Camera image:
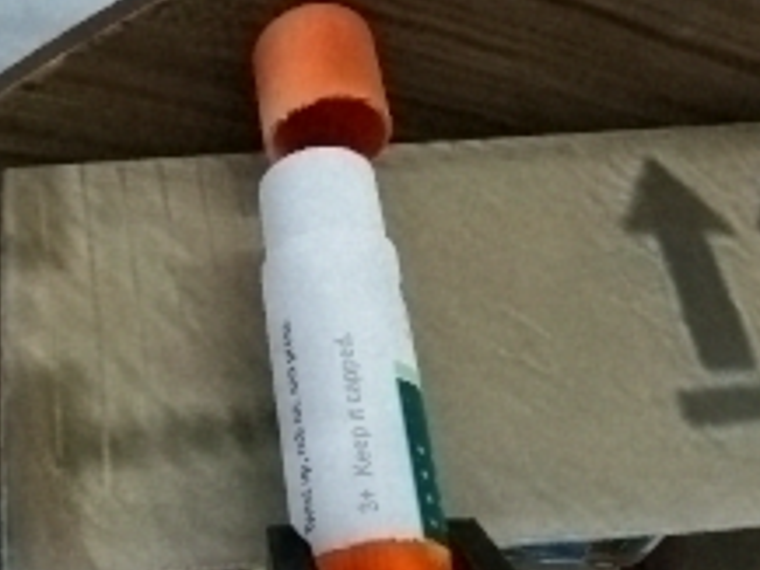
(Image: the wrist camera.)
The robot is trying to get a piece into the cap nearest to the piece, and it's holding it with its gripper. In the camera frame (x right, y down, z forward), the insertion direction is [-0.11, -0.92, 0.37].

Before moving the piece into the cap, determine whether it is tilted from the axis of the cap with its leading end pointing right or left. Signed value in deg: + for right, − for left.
1
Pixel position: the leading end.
(316,186)
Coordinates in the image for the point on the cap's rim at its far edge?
(333,176)
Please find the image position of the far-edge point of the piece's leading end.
(322,220)
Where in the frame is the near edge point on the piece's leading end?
(309,148)
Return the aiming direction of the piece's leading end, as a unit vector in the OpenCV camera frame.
[-0.09, -0.92, 0.38]
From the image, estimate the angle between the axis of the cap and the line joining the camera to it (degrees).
51 deg
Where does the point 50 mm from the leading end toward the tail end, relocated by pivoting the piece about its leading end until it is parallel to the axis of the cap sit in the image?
(354,408)
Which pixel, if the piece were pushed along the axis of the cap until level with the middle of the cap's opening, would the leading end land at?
(308,141)
